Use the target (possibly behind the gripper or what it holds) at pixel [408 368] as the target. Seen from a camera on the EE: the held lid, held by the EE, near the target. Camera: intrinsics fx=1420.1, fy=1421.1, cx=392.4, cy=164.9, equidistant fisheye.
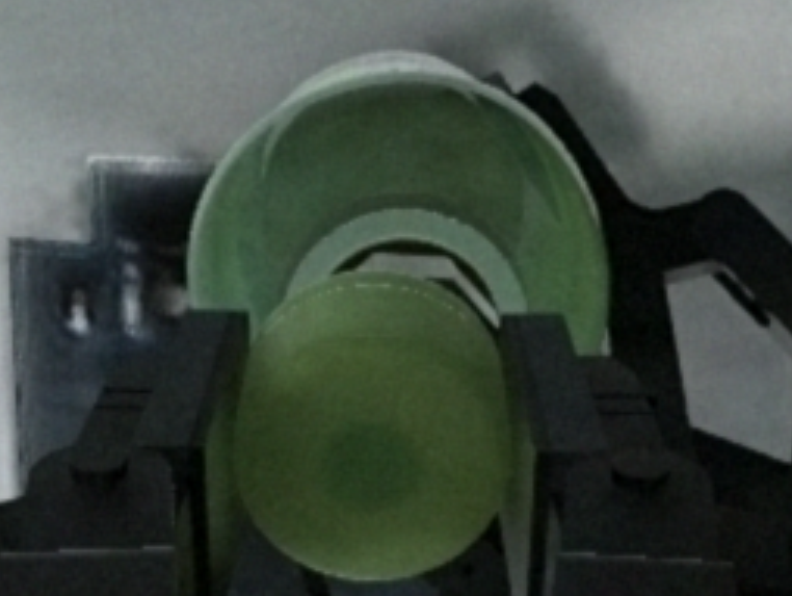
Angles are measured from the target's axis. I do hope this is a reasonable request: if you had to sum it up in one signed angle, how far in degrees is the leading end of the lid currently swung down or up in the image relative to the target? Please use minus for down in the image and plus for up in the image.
+10°
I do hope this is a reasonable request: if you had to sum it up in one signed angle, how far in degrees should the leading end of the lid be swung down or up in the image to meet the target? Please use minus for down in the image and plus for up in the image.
-10°
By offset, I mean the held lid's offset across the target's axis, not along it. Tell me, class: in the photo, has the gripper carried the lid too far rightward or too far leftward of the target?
It has carried it too far leftward.
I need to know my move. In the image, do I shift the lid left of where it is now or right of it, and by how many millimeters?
Right of it, 4.1 mm
